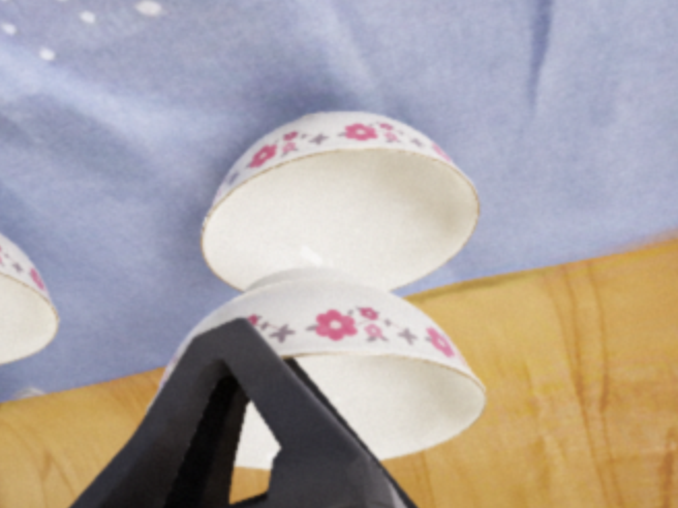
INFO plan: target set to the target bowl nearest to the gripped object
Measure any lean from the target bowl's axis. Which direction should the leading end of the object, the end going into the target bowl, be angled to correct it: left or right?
left
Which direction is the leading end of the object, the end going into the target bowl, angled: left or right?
right
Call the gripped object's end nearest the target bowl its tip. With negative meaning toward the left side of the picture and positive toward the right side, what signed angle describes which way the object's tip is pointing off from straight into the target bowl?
+2°
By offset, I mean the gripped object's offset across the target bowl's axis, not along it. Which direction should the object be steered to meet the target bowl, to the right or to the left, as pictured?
It should be steered to the right.
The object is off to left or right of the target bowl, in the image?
Left
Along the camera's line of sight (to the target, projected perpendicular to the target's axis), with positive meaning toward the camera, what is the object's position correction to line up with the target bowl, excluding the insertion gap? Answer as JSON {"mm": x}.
{"mm": -16.7}
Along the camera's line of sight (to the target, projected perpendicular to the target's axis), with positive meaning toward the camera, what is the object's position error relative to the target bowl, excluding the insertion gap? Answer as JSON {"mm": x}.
{"mm": 16.7}
